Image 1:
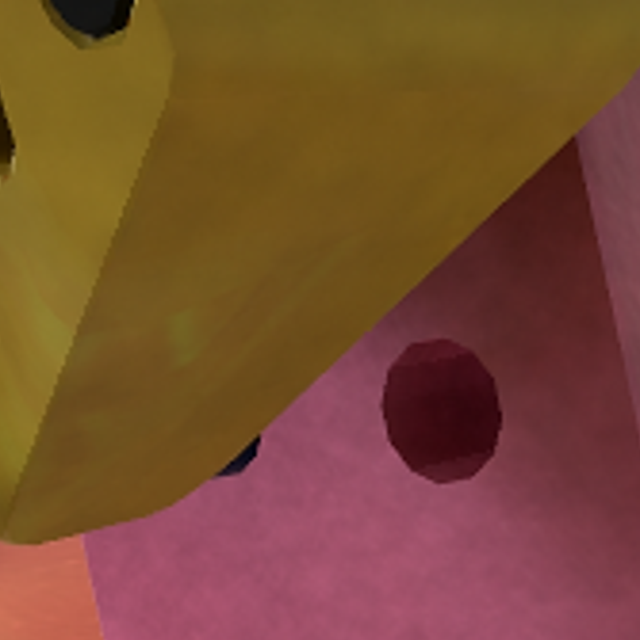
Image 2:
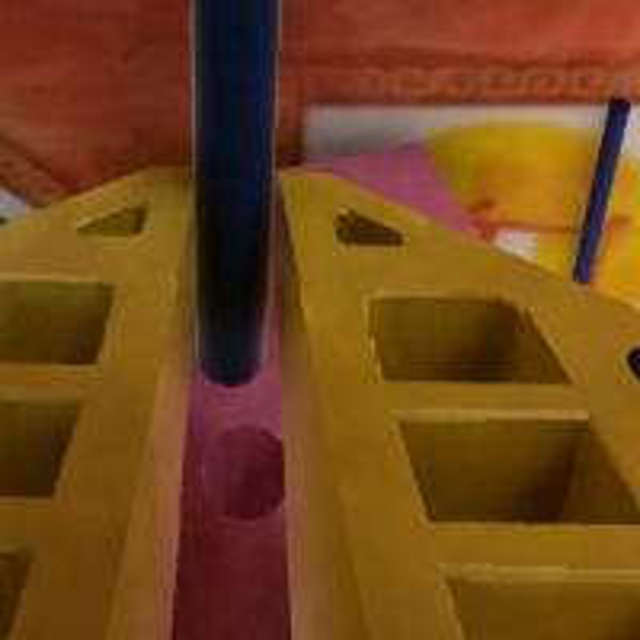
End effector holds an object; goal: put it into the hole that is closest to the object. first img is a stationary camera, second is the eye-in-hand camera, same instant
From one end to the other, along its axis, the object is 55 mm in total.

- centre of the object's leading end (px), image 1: [226, 420]
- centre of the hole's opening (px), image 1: [440, 411]
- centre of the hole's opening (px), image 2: [246, 470]
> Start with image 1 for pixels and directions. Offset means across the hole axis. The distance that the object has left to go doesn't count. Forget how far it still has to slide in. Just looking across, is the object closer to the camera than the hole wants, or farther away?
closer
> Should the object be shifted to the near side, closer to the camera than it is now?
No
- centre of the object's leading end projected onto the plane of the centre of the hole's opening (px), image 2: [228, 496]
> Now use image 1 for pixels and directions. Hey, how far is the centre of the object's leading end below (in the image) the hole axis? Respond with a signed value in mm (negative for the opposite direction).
-2
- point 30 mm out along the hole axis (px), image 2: [250, 292]
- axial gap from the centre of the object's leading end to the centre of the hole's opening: 24 mm
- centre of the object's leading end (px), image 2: [230, 355]
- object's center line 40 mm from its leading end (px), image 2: [235, 60]
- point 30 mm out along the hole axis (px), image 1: [137, 476]
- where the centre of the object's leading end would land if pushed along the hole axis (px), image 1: [462, 374]
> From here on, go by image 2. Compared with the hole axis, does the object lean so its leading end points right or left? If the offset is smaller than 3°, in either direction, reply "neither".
neither
